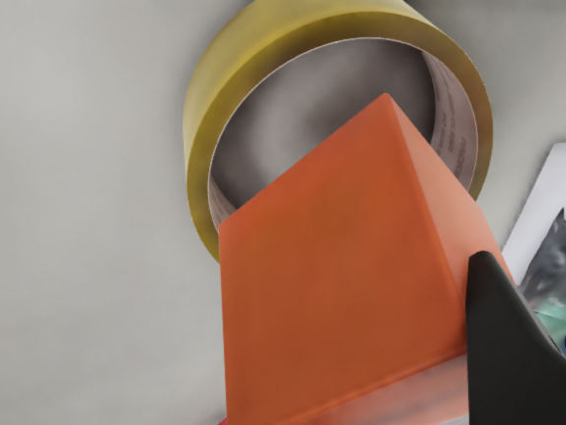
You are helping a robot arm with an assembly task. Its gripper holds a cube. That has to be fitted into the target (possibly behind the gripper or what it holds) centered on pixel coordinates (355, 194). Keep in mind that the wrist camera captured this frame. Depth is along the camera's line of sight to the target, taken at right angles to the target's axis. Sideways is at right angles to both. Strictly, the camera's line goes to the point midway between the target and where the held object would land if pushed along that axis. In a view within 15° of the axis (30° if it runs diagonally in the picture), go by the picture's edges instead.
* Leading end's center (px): [362, 214]
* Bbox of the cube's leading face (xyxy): [215, 87, 484, 283]
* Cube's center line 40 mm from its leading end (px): [404, 366]
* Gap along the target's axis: 13.0 mm
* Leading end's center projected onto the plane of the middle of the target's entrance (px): [348, 186]
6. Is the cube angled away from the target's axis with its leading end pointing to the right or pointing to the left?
Right
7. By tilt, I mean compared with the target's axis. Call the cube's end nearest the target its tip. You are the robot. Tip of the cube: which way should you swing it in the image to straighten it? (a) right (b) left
b
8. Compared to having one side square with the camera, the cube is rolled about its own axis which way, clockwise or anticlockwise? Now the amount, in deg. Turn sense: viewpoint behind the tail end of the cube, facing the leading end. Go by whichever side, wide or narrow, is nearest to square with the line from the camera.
Anticlockwise, 27°
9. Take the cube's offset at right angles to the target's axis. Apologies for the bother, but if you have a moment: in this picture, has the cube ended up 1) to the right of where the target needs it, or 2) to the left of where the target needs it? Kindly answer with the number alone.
2
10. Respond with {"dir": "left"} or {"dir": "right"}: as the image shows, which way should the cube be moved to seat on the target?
{"dir": "right"}
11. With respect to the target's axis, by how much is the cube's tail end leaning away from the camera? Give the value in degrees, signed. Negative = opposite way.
12
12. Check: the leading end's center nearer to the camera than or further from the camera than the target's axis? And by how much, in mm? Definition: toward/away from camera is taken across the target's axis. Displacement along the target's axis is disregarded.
Nearer, 3.5 mm
